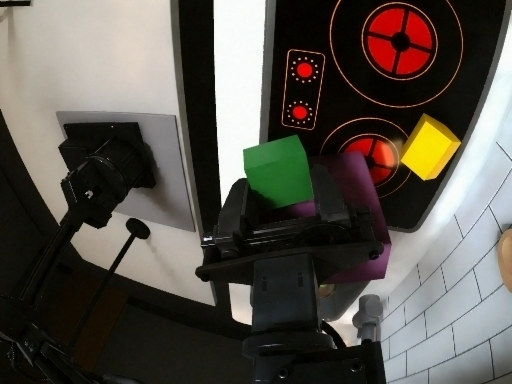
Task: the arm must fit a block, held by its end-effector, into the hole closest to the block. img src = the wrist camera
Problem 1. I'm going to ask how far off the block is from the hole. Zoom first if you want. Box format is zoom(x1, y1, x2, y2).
zoom(200, 110, 360, 270)
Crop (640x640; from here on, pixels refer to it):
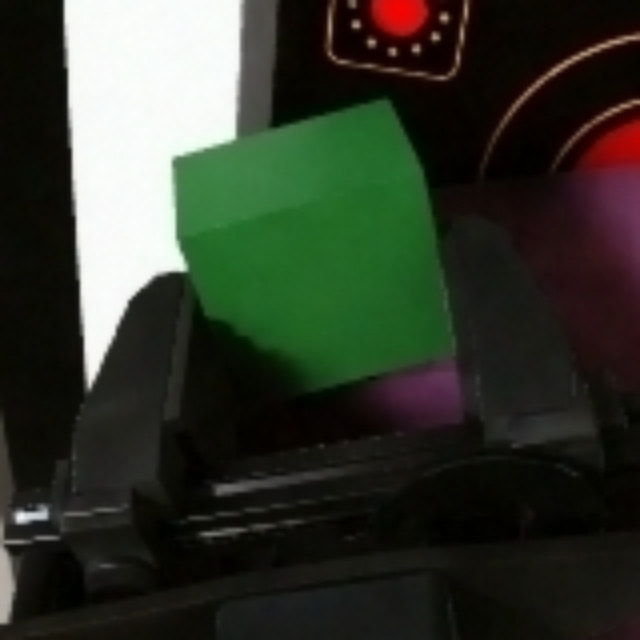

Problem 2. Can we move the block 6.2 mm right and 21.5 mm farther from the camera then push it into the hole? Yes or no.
No. That move goes the wrong way. Turn the block 12.1° clockwise, as seen from its rear end. Move the block 6.2 mm right and 21.5 mm closer to the camera. Then slide it straight in.

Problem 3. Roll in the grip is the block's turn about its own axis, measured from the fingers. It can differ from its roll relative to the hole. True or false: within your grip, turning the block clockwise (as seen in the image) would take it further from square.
False

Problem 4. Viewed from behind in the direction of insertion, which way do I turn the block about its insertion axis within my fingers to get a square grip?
Clockwise

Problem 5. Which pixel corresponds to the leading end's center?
(338, 335)

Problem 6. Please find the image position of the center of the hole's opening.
(398, 438)

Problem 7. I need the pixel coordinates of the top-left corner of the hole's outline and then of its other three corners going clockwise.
(283, 388), (519, 363), (532, 494), (265, 517)

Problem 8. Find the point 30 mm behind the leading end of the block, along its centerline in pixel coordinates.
(298, 197)

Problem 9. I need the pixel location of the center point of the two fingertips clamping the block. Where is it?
(328, 292)

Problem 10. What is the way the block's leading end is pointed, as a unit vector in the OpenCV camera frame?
[0.28, 0.75, 0.60]

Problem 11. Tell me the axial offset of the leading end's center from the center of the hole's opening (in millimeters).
7.2 mm

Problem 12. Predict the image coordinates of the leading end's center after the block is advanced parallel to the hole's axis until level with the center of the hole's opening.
(345, 365)

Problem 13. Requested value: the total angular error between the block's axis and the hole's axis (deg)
1.3°
